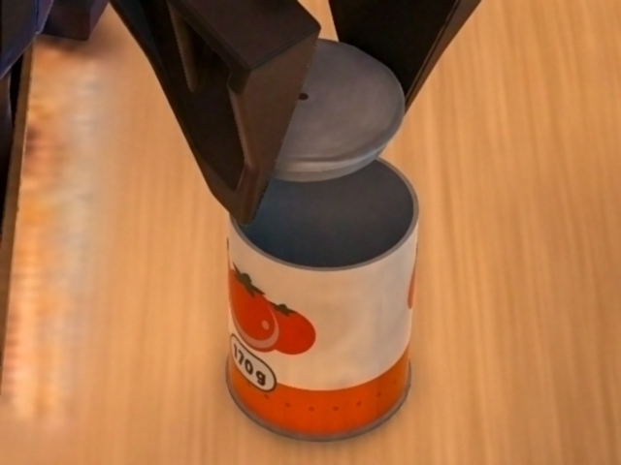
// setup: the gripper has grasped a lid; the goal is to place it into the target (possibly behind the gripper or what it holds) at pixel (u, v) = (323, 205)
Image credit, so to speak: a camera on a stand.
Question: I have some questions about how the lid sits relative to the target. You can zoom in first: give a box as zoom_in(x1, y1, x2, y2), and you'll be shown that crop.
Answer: zoom_in(110, 10, 490, 390)
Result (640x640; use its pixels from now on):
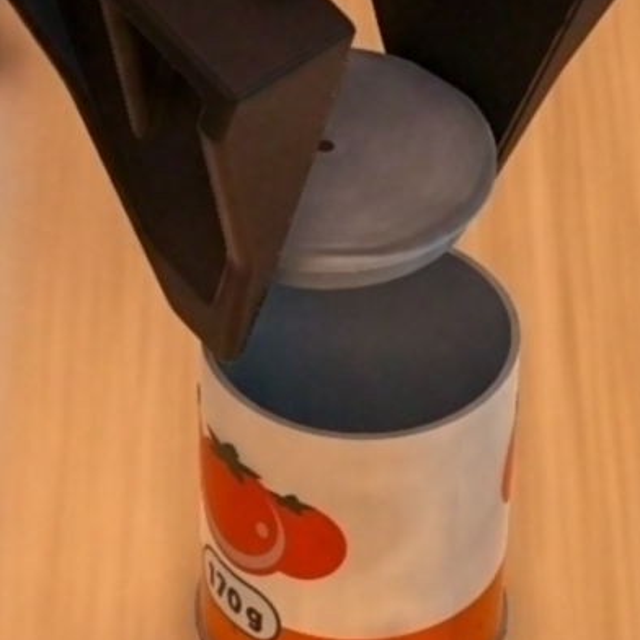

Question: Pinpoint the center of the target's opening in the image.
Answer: (360, 329)

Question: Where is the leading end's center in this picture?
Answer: (324, 190)

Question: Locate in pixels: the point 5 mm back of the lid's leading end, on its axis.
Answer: (325, 161)

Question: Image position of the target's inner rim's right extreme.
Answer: (513, 333)

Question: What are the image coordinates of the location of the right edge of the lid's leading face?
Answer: (477, 193)

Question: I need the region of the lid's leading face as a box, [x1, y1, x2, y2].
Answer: [173, 95, 476, 290]

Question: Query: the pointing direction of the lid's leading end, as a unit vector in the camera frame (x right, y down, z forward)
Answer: [-0.01, 0.73, 0.68]

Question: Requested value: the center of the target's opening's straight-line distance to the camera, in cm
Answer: 54.6 cm

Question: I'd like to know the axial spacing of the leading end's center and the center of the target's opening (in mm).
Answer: 20.5 mm

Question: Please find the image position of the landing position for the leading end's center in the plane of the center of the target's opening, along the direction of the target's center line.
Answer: (322, 303)

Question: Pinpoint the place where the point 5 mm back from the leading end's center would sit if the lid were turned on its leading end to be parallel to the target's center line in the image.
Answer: (325, 161)

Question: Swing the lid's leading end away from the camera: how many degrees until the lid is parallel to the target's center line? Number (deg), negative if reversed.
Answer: 0

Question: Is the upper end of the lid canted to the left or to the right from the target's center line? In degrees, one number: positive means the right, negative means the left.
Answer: 0

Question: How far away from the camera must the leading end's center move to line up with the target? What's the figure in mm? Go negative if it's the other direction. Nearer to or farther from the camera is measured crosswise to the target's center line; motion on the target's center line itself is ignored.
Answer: -5.4

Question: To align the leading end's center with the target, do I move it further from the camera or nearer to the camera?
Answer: Nearer

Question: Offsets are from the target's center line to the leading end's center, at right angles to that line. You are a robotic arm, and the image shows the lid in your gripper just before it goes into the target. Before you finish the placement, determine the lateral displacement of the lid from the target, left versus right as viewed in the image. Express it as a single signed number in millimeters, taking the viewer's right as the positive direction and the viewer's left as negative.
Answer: -5.3 mm

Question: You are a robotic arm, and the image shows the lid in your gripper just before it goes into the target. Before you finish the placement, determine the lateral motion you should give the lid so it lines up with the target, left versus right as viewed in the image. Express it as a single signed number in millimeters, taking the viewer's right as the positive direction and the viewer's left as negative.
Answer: +5.3 mm
